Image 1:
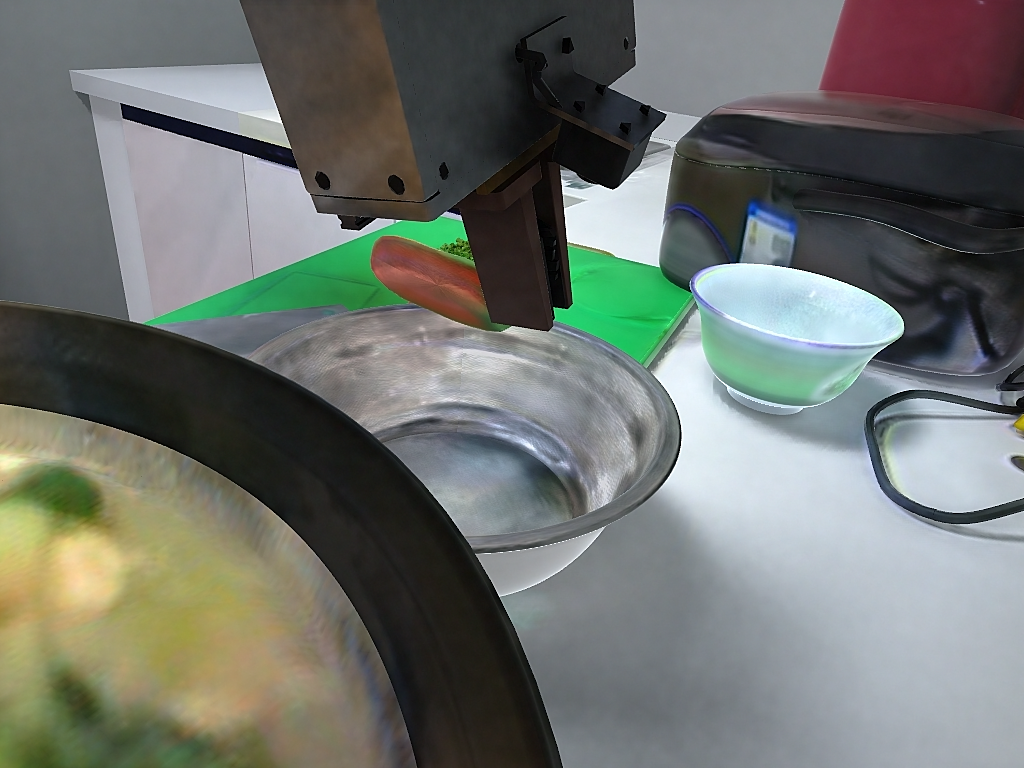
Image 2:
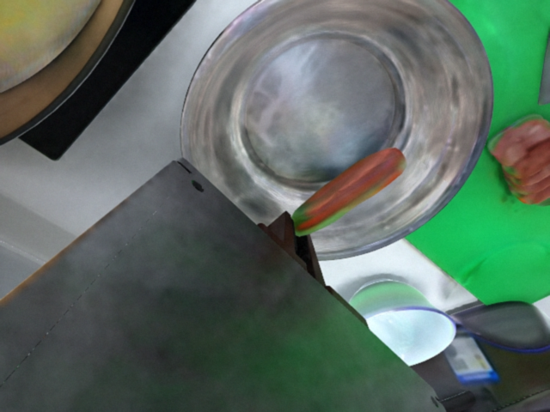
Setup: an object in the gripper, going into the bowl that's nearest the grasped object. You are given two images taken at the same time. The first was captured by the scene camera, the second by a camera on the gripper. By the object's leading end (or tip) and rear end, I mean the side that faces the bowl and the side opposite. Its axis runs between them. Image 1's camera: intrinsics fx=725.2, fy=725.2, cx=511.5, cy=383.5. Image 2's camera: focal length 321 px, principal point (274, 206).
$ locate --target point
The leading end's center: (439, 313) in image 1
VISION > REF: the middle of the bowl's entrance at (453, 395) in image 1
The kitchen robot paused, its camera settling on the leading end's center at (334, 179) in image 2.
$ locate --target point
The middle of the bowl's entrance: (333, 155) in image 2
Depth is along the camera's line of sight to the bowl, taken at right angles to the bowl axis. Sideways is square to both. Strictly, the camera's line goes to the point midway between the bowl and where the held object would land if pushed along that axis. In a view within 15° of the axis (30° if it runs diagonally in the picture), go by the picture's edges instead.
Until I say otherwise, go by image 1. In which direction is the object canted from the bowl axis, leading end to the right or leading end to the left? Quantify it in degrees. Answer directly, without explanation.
6 degrees left
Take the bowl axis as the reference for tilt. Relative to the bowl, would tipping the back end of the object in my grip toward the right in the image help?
No
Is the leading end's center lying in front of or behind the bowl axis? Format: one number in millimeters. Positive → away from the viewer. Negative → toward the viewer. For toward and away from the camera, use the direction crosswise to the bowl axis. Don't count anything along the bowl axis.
-12.0
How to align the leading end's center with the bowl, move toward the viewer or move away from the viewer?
Away
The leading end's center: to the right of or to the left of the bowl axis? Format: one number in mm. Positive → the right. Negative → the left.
-8.5
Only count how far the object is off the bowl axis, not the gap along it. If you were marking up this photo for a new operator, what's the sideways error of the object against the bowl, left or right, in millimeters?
Left, 8.5 mm
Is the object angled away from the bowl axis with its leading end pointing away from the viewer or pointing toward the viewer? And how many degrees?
1 degree away
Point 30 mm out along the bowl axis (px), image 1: (456, 339)
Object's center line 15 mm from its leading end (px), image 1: (444, 282)
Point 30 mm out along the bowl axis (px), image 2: (342, 178)
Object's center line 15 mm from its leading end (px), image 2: (338, 197)
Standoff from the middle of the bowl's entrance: 47.7 mm
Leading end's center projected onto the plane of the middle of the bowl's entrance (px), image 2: (321, 142)
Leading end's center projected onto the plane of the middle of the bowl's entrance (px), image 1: (434, 407)
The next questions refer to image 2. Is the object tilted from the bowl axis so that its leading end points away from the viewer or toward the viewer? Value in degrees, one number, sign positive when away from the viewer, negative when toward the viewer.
-4
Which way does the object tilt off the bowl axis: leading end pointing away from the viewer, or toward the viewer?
Toward
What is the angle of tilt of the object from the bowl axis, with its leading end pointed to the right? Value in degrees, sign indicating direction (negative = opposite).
5
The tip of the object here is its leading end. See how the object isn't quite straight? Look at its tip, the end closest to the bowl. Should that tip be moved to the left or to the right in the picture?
Left
